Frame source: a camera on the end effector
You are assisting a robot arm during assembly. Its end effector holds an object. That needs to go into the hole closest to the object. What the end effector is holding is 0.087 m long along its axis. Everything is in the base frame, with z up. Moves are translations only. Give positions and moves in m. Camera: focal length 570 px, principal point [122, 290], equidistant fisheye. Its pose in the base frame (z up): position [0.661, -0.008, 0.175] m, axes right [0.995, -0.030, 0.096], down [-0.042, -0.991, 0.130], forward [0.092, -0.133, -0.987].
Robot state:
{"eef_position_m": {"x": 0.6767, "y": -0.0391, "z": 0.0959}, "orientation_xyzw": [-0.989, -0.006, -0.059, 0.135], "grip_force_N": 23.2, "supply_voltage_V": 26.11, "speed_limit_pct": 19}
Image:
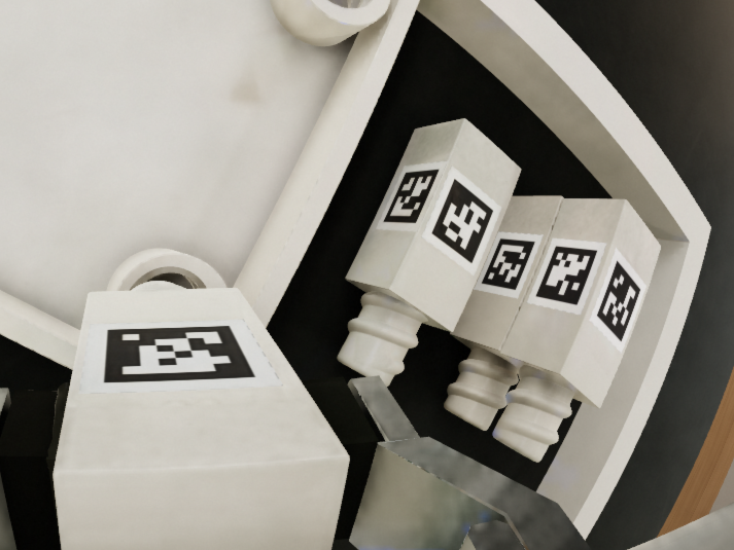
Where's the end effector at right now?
{"x": 0.6767, "y": -0.0391, "z": 0.0959}

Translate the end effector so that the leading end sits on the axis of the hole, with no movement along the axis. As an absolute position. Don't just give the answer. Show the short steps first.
Now at {"x": 0.6767, "y": -0.0391, "z": 0.0959}
Move by {"x": 0.0045, "y": 0.0002, "z": 0.0000}
x: 0.6767 + 0.0045 = 0.6812
y: -0.0391 + 0.0002 = -0.0389
z: 0.0959 + 0.0000 = 0.0959
=> {"x": 0.6812, "y": -0.0389, "z": 0.0959}
